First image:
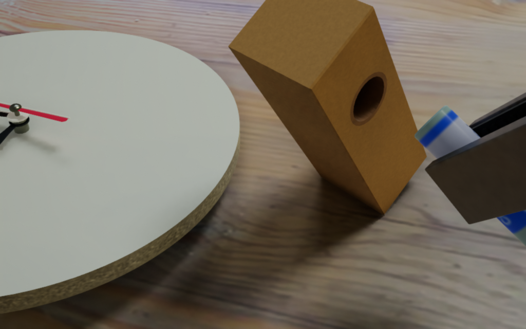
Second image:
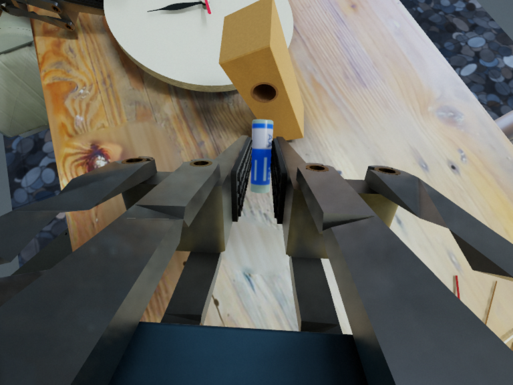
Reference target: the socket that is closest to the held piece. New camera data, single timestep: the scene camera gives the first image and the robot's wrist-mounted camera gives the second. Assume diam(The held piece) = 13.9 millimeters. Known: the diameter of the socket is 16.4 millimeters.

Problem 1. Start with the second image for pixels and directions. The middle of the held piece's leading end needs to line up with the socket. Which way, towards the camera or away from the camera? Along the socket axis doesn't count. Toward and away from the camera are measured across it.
away
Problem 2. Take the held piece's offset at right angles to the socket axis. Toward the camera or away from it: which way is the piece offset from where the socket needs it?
Toward
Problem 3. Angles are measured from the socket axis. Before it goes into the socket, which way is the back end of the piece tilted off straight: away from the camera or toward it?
The back end is tilted 27° away from the camera.
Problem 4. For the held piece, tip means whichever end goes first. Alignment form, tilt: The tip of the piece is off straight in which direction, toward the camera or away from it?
The tip is off straight by 27° toward the camera.
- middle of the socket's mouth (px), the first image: (368, 99)
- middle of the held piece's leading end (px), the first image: (429, 120)
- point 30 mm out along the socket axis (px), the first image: (445, 137)
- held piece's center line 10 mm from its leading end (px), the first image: (452, 142)
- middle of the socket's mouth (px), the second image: (264, 93)
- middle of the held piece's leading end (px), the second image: (262, 120)
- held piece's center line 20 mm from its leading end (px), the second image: (261, 151)
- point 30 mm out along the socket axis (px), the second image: (262, 131)
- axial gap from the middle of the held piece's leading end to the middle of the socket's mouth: 24 mm
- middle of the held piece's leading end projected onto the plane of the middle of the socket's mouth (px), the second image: (264, 89)
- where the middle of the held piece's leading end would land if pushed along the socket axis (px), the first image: (369, 90)
